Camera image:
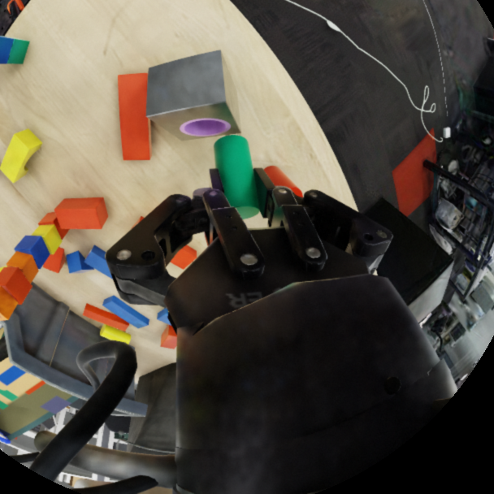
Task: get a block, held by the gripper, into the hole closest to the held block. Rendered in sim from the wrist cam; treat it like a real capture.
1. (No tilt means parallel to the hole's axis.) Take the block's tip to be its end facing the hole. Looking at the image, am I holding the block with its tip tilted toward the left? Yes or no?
Yes

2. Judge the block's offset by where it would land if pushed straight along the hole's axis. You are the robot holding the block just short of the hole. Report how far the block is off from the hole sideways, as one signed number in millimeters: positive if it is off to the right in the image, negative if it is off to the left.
+19.5 mm

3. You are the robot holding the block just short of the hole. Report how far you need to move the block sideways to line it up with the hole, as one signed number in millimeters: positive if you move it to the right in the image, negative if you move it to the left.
-19.5 mm

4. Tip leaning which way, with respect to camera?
Away from the camera.

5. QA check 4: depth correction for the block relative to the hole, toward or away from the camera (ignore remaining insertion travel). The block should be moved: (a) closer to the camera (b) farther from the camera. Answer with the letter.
a

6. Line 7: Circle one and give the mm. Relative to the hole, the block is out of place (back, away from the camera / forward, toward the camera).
Back, away from the camera, 19.8 mm

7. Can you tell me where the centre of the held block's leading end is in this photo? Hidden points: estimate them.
(230, 145)

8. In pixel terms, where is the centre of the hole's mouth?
(205, 128)

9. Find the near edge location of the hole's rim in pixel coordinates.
(203, 120)

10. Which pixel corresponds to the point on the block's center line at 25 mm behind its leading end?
(234, 171)

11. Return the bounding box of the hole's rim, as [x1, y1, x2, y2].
[184, 120, 226, 135]

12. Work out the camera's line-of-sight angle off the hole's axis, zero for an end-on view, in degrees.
69

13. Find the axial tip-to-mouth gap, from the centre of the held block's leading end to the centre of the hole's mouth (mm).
9.4

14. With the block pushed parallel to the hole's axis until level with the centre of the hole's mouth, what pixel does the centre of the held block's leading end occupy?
(230, 134)

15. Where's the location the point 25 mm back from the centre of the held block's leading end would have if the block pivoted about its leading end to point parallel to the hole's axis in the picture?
(232, 175)
